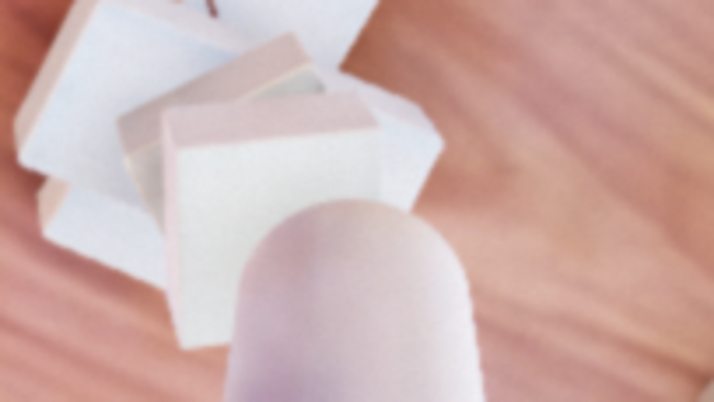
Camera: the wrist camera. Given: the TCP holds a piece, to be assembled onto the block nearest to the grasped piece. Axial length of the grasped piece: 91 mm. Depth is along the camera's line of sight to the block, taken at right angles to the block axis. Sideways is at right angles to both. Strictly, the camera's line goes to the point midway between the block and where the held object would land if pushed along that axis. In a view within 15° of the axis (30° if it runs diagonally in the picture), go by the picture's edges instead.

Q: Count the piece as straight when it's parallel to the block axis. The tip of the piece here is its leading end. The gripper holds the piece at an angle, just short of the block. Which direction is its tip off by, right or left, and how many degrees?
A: Right, 14 degrees
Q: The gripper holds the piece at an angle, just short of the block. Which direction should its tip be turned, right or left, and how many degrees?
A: Left, 14 degrees
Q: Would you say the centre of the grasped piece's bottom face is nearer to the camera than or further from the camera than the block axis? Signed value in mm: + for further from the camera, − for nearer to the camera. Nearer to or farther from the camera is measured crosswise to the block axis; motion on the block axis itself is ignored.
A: 4
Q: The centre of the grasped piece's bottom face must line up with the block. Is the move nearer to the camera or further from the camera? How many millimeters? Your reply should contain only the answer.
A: nearer, 4 mm
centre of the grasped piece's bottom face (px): (353, 303)
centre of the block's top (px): (283, 239)
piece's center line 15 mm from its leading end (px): (351, 369)
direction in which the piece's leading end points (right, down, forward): [0.00, -0.21, 0.98]
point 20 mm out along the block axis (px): (315, 313)
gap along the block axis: 15 mm
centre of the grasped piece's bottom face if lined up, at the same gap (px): (307, 294)
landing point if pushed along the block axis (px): (326, 247)
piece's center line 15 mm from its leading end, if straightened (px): (383, 365)
